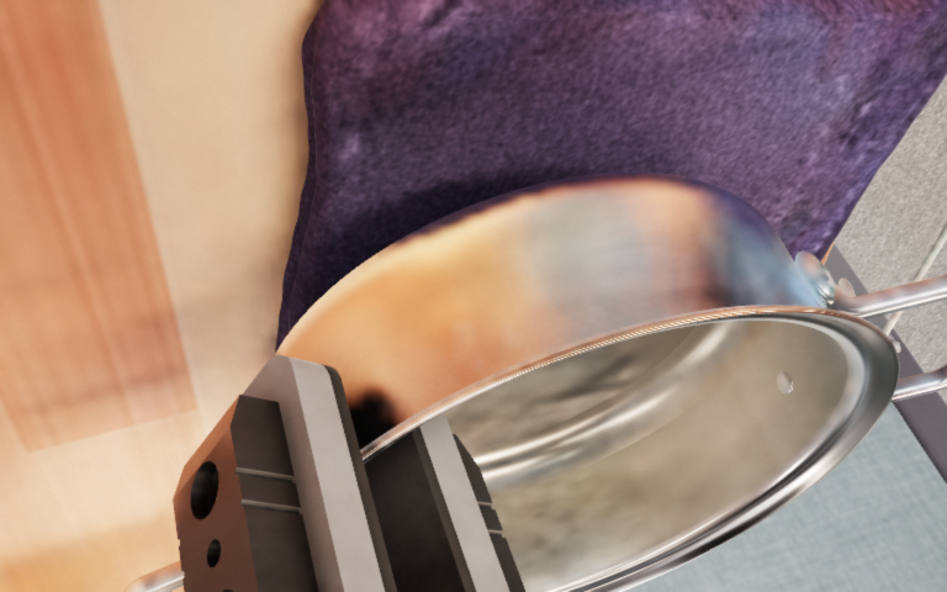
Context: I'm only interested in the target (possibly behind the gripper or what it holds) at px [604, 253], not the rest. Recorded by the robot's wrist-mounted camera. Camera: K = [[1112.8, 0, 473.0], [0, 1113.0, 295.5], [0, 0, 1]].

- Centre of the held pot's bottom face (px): (516, 340)
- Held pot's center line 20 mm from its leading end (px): (560, 447)
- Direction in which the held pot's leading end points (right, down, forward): [-0.31, -0.79, 0.52]
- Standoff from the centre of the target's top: 1.15 cm
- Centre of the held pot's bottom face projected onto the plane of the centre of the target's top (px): (491, 286)
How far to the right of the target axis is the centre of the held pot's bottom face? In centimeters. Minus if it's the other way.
-1.95
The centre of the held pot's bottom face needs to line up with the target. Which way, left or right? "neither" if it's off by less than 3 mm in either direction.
Right
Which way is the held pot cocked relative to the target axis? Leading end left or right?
Right
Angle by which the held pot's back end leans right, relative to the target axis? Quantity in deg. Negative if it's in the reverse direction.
-3
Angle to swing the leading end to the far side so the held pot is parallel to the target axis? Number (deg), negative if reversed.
3
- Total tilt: 4°
